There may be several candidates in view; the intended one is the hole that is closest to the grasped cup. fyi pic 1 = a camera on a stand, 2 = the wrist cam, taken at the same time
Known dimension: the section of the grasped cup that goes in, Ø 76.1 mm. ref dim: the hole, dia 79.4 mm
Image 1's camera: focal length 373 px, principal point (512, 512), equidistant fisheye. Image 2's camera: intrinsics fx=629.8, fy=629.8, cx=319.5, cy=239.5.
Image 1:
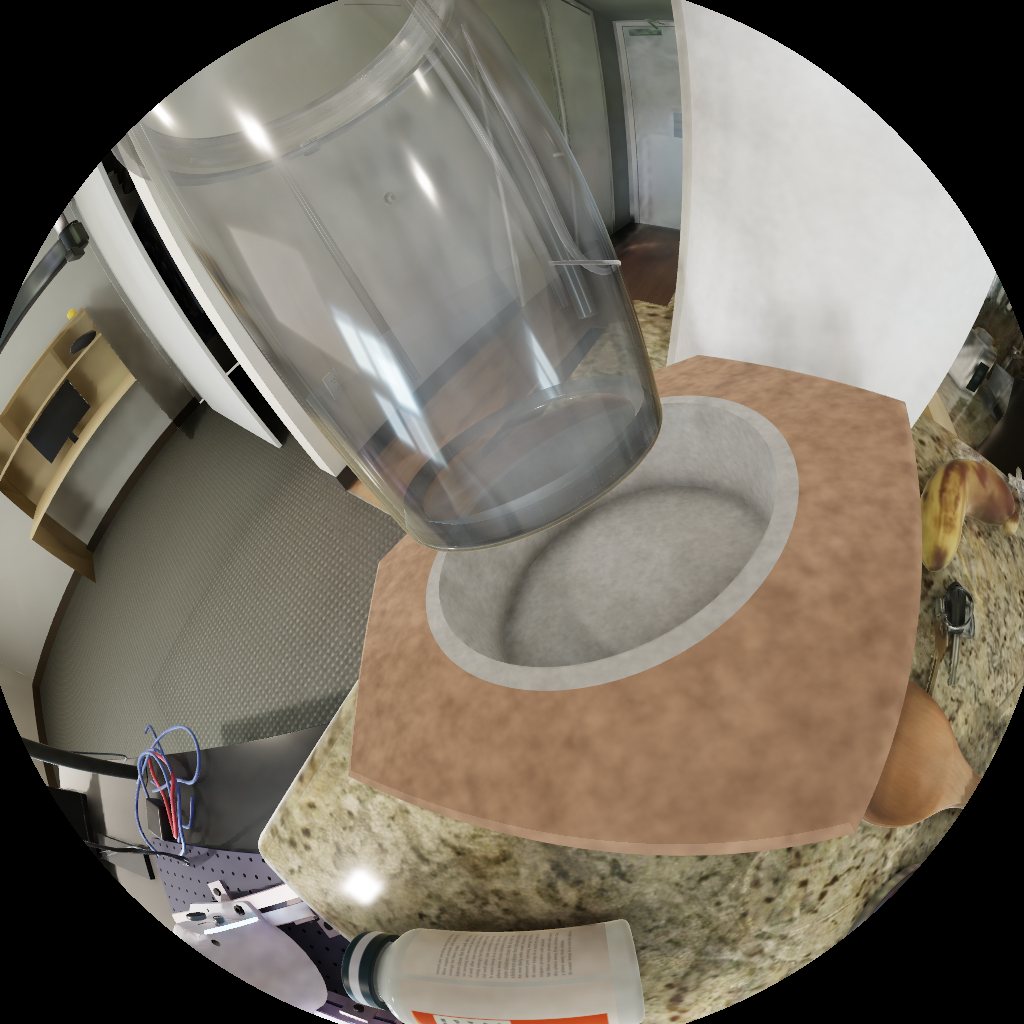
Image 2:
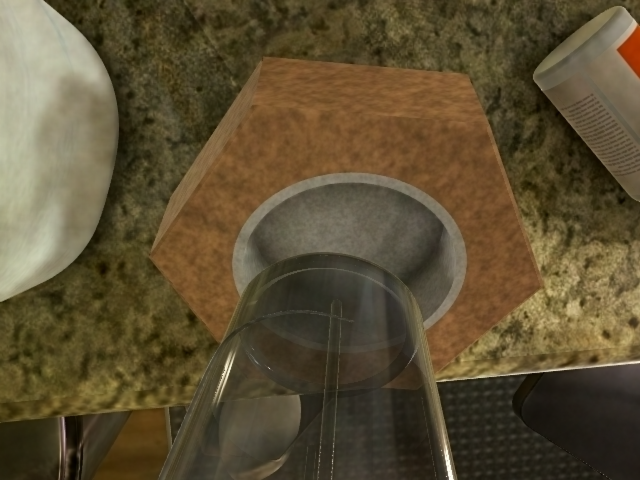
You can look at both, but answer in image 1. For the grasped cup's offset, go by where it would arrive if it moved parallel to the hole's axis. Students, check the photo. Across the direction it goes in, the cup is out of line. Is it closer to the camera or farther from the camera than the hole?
Farther
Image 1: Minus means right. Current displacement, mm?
7 mm
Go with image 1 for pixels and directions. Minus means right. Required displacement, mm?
-7 mm
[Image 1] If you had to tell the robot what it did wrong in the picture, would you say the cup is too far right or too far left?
I'd say it's too far left.
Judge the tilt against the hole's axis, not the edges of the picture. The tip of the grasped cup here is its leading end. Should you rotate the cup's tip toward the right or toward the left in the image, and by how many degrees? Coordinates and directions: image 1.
Toward the right, 4°
